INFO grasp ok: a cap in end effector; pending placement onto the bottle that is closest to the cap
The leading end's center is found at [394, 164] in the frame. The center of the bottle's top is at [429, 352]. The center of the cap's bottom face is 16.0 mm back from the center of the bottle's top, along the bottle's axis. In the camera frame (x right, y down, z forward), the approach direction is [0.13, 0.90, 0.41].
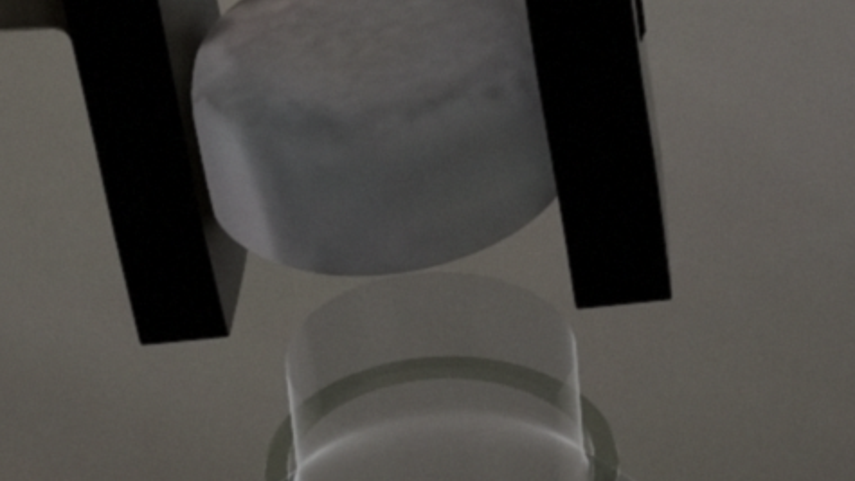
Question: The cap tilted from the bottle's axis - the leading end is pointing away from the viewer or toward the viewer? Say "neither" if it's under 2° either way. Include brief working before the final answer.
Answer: If it were straight, the cap would be seen about 59° from end-on
It's seen about 56° from end-on
Its top leans 59 - 56 = 3° toward the viewer, so its leading end points away from the viewer
So: away
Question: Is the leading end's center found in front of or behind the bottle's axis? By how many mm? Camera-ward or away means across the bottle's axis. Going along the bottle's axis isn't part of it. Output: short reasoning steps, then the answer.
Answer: Leading end at [394, 164], bottle at [429, 352]
Gap along the axis ≈ 16.0 mm
Pushed straight on, it lands at [410, 341]
Its miss has a component of 12.4 px away from the viewer
Scale that way ≈ 7.48 px/mm
Offset = 12.4 / 7.48 = 1.7 mm
So: behind, 1.7 mm
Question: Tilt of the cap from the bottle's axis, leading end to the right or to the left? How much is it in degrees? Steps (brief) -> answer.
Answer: Leading end at [394, 164]
10 mm back along its center line: [370, 53]
If it were straight, that would be at [383, 48]
The difference has a component of 12.6 px to the left
At about 13.58 px/mm, that's 12.6 / 13.58 = 0.9 mm
Its top leans asin(0.9 / 10) = 5° that way, so its leading end points to the right
So: right, 5°
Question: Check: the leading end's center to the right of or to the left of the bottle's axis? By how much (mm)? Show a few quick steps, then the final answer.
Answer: Leading end at [394, 164], bottle at [429, 352]
Gap along the axis ≈ 16.0 mm
Pushed straight on, it lands at [410, 341]
Its miss has a component of 17.8 px to the left
Scale that way ≈ 12.96 px/mm
Offset = 17.8 / 12.96 = 1.4 mm
So: left, 1.4 mm
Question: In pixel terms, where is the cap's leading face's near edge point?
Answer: [404, 276]
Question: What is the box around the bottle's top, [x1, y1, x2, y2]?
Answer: [284, 271, 576, 440]
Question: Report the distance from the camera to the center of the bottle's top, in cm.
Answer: 21.9 cm
